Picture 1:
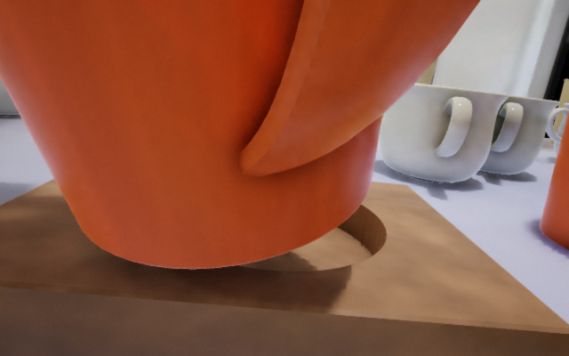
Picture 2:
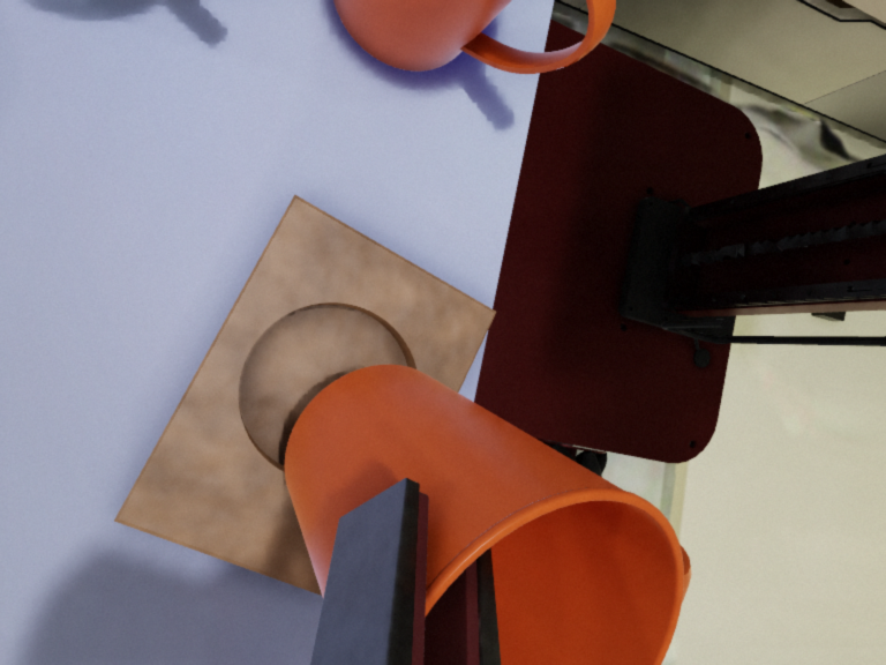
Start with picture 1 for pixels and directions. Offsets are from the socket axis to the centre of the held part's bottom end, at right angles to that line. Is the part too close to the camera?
Yes.

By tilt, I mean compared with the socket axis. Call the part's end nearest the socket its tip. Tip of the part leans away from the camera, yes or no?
Yes

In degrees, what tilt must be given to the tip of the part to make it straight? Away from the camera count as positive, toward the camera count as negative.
-14.4°

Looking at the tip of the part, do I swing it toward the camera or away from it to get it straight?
Toward

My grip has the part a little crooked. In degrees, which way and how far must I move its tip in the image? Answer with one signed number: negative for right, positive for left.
10.3°

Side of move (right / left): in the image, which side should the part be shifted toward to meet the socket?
Right

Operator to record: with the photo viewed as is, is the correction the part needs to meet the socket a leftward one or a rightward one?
Rightward
